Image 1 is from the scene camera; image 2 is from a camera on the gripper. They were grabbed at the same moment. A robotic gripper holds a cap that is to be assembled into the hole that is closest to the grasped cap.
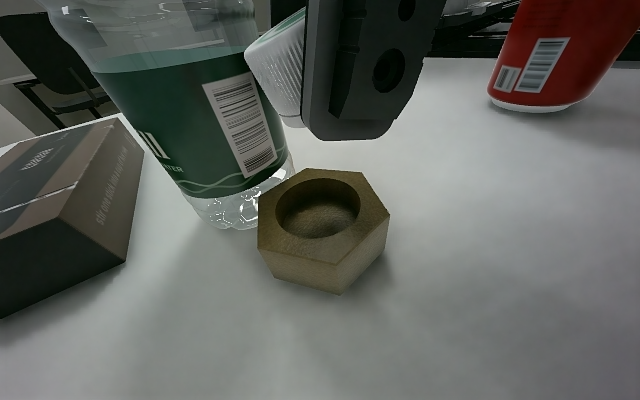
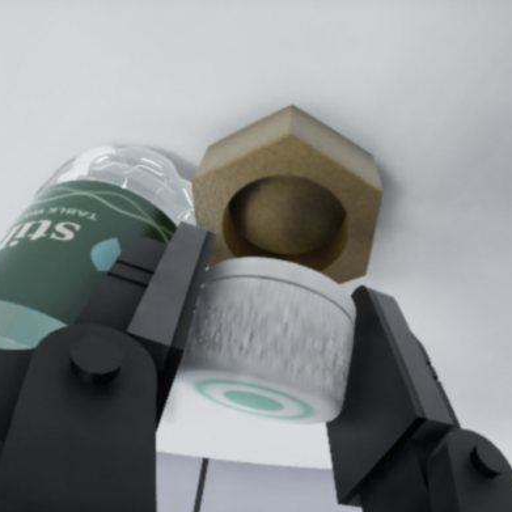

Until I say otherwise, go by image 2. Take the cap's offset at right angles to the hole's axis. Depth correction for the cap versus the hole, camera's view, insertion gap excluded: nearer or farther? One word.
farther
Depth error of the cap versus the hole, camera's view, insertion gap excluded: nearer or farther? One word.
nearer
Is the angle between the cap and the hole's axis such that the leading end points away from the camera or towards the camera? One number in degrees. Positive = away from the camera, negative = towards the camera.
-16.7
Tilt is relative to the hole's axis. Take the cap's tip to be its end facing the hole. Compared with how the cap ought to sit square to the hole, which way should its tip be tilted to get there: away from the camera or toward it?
Away from the camera
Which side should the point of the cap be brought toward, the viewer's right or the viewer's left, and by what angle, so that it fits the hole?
The viewer's left, 6.6°
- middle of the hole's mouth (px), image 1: (317, 203)
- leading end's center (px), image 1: (326, 97)
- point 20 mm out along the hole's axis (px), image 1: (309, 161)
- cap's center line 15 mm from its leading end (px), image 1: (303, 40)
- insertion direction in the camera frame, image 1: [0.12, 0.73, 0.67]
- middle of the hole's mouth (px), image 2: (285, 231)
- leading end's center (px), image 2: (276, 302)
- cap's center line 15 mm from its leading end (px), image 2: (259, 376)
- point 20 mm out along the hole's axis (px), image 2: (280, 280)
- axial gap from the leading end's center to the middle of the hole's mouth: 38 mm
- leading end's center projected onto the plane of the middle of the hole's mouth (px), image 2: (286, 198)
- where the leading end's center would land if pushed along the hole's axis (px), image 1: (335, 191)
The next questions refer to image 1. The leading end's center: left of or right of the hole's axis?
right
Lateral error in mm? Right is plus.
8 mm
